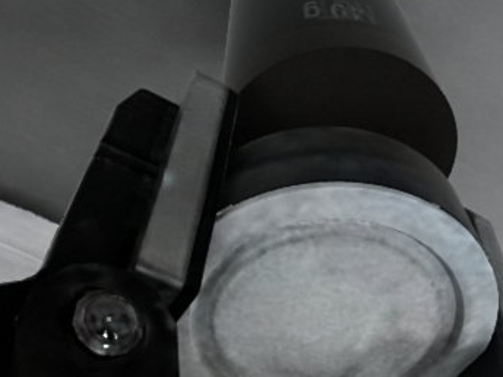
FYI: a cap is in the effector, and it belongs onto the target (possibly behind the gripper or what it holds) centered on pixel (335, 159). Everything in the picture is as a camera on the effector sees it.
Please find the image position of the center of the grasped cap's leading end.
(317, 258)

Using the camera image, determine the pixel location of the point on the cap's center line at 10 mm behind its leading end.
(323, 311)

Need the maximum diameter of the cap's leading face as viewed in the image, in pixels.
299 px

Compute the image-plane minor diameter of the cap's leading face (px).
231 px

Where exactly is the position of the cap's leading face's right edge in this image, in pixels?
(467, 238)

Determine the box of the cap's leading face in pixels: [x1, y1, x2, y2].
[168, 126, 467, 358]

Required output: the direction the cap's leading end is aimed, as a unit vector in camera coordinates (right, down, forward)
[-0.01, -0.55, 0.84]

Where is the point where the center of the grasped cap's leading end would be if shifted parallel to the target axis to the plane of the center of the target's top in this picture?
(307, 161)

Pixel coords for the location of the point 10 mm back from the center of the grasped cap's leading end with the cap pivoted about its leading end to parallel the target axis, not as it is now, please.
(323, 315)

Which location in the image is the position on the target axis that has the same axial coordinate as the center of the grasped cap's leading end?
(351, 255)

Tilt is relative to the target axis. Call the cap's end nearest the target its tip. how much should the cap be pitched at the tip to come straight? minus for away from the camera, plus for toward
+4°

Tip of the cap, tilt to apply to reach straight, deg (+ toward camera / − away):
4°

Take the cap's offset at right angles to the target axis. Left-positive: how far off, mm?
4.6 mm

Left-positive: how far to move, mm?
-4.6 mm
